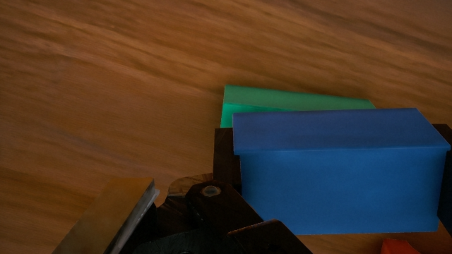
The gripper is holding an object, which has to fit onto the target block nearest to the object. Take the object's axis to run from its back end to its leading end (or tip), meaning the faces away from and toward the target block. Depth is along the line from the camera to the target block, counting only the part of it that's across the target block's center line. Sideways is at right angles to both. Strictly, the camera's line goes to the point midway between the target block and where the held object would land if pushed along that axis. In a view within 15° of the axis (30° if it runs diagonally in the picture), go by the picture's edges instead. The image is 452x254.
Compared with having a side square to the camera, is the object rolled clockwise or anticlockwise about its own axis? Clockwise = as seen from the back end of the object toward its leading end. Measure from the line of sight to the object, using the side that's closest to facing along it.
clockwise
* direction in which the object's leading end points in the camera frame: [-0.01, -0.40, 0.92]
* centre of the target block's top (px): [299, 148]
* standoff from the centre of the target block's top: 16.8 mm
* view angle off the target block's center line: 22°
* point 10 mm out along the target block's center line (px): [303, 158]
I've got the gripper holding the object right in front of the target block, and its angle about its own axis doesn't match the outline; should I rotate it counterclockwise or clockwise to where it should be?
Rotate it 8° clockwise.
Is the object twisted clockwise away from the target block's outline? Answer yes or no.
No
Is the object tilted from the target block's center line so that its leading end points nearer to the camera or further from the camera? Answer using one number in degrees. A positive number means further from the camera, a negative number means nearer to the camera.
-6
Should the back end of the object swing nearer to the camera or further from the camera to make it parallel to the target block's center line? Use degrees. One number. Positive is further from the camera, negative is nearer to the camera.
-6
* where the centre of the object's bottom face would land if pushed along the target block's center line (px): [315, 132]
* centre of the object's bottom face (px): [322, 148]
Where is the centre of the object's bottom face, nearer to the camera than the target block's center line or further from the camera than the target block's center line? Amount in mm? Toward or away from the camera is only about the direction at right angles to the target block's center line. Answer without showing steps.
3.9 mm nearer
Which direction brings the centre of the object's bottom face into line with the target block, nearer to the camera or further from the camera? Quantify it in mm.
3.9 mm further
